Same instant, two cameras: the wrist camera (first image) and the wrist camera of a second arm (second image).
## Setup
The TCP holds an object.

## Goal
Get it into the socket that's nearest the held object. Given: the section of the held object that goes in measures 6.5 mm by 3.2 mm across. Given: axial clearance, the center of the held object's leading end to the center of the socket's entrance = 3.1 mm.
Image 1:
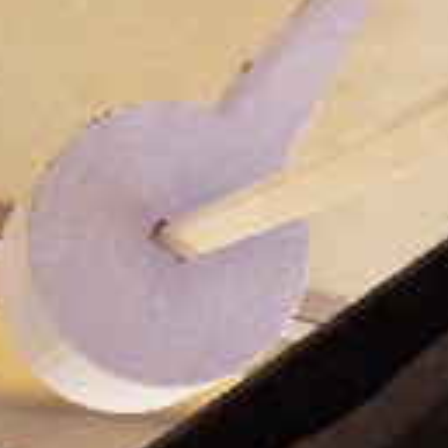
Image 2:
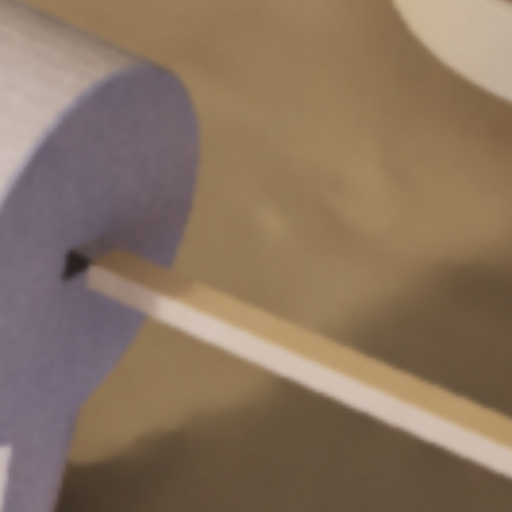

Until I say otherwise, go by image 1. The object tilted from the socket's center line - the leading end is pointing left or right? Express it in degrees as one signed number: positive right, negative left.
+1

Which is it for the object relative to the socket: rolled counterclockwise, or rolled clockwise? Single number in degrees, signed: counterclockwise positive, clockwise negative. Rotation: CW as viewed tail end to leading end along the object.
+1

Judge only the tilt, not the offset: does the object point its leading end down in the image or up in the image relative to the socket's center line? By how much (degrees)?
Up, 5 degrees

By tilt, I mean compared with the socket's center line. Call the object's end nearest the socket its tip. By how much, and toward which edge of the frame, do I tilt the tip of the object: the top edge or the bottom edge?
5° toward the bottom edge

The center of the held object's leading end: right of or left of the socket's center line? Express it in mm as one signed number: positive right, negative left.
0
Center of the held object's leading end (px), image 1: (177, 240)
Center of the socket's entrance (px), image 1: (171, 240)
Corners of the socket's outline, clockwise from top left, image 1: (161, 216), (196, 244), (182, 264), (146, 236)
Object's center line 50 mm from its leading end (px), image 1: (249, 205)
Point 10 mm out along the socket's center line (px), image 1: (186, 229)
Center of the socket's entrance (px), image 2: (83, 257)
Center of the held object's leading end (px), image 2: (103, 267)
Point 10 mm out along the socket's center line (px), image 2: (154, 293)
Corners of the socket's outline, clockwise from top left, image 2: (67, 252), (104, 232), (98, 263), (61, 283)
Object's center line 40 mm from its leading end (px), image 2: (404, 397)
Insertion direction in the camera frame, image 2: [-0.83, -0.34, 0.44]
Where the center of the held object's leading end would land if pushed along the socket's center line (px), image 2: (81, 256)
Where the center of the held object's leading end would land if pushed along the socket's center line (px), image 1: (173, 244)
